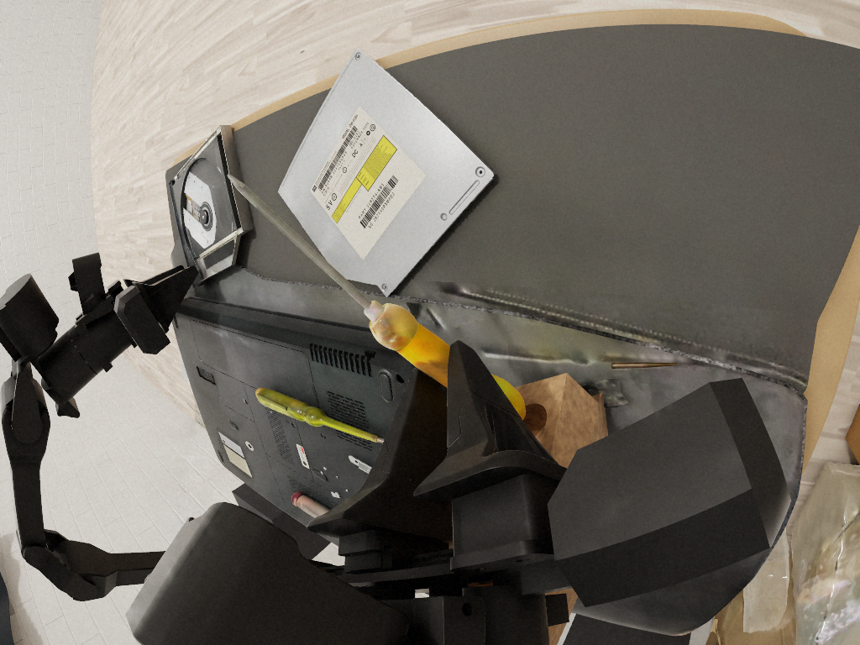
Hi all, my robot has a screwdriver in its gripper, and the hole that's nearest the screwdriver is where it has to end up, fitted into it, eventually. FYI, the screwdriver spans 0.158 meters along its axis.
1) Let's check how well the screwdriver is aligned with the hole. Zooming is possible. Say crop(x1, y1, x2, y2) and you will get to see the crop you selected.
crop(390, 270, 600, 480)
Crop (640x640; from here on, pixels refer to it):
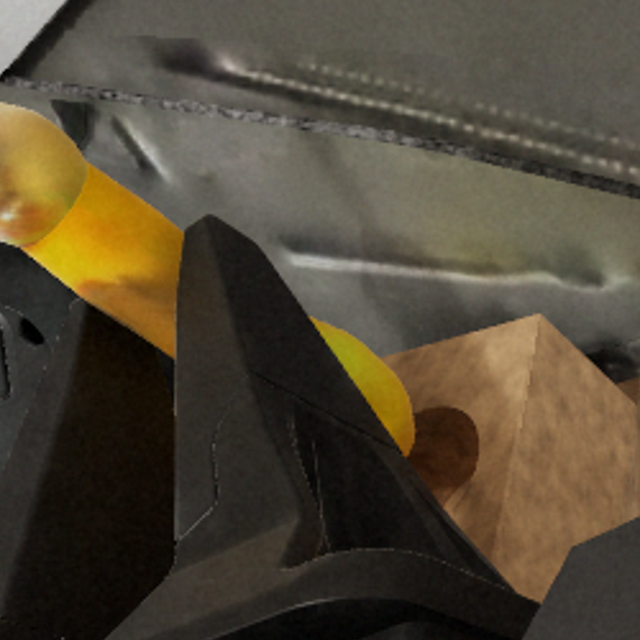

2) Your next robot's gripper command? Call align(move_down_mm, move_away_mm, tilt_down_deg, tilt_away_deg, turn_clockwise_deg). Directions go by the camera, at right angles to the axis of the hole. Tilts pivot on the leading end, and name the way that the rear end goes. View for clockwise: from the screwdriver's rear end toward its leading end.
align(0.0, -6.8, 1, 0, 0)
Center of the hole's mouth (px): (416, 471)
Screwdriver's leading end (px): (385, 448)
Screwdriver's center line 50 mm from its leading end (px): (151, 268)
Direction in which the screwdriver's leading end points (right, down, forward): [0.73, 0.59, 0.35]
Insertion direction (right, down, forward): [0.73, 0.58, 0.35]
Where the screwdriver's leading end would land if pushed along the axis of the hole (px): (393, 454)
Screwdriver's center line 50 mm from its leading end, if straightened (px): (148, 273)
